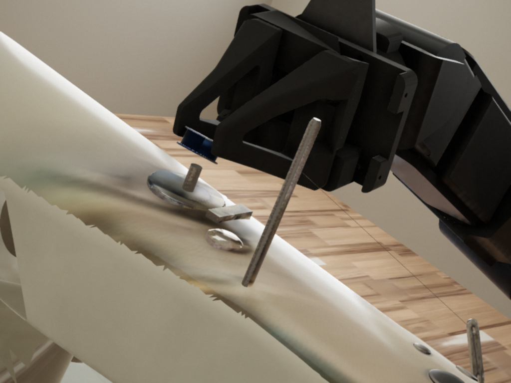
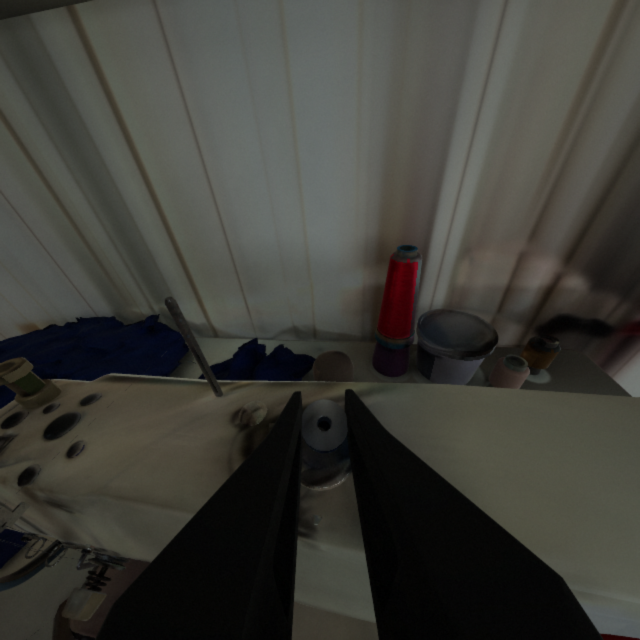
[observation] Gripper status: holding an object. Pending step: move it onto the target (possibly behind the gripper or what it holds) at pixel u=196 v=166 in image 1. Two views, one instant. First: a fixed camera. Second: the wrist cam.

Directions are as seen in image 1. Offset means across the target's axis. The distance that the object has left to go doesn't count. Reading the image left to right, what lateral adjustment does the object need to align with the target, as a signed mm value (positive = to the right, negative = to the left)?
+2.0 mm
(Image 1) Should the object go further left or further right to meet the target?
right
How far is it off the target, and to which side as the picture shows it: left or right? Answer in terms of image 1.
2.0 mm to the left
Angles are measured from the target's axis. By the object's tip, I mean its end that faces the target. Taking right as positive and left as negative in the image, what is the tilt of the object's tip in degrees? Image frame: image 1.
-6.8°
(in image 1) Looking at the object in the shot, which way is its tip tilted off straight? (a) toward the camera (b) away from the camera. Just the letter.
a
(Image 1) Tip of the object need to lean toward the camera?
No
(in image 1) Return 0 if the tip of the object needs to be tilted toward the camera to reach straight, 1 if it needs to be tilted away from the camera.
1
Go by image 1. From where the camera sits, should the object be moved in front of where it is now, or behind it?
in front
